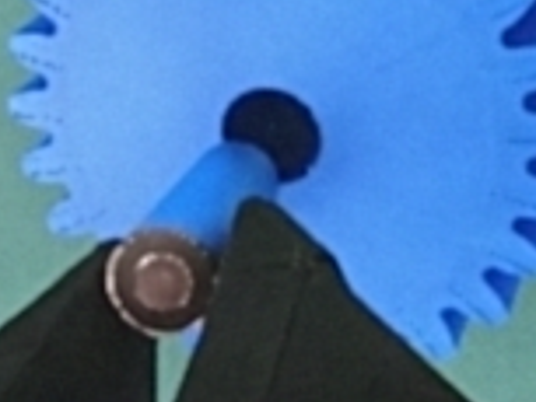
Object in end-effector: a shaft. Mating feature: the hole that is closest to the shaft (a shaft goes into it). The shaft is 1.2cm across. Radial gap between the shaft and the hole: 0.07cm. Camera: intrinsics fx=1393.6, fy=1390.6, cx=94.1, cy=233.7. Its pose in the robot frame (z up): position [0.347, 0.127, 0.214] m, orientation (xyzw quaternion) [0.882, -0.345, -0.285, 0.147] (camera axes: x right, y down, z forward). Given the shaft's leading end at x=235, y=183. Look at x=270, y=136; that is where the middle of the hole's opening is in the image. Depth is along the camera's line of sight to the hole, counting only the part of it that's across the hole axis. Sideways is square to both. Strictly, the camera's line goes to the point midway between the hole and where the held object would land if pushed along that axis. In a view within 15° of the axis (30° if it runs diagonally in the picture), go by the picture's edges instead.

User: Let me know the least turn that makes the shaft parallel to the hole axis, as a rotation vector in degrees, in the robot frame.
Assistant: [3, -17, 0]
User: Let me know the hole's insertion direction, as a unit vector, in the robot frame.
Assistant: [0.00, 0.00, -1.00]
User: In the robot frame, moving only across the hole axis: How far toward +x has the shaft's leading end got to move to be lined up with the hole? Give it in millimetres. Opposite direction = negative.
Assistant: 6.0
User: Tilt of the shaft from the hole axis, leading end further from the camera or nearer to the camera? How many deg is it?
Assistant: Further, 18°
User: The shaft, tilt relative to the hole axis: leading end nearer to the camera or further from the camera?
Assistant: Further
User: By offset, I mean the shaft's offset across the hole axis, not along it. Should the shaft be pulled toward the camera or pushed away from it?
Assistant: pulled
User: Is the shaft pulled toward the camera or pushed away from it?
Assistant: pushed
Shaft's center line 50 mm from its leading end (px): x=162, y=282
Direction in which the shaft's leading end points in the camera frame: [0.24, -0.24, 0.94]
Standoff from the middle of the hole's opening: 5.5 mm
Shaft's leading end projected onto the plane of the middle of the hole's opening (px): x=247, y=167
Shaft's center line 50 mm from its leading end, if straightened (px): x=87, y=380
